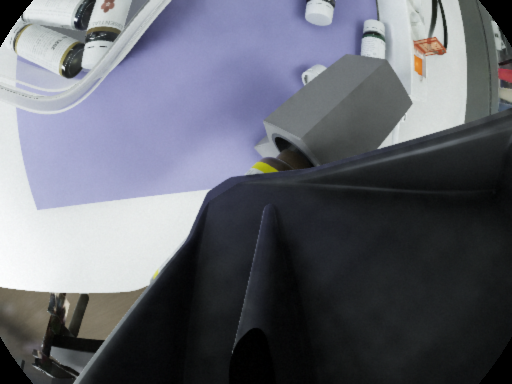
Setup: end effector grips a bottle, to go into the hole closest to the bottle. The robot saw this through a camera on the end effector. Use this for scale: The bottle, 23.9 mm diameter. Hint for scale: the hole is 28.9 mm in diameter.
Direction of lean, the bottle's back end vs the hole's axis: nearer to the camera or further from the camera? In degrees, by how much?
10° nearer
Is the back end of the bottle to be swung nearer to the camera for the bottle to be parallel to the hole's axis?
no
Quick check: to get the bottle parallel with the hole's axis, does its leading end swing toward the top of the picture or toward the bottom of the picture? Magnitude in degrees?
4° down
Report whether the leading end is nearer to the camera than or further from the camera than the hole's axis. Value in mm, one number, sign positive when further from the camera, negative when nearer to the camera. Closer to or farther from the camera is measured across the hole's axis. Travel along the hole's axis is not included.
-6
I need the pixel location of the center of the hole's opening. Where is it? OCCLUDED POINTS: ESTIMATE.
(298, 163)
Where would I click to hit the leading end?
(297, 165)
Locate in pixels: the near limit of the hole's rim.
(306, 156)
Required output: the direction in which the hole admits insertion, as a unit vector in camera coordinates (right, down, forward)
[0.72, -0.69, -0.01]
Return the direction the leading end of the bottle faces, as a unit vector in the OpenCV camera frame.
[0.67, -0.72, 0.17]
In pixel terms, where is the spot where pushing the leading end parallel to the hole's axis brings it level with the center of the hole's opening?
(302, 160)
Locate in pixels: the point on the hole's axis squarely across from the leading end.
(294, 167)
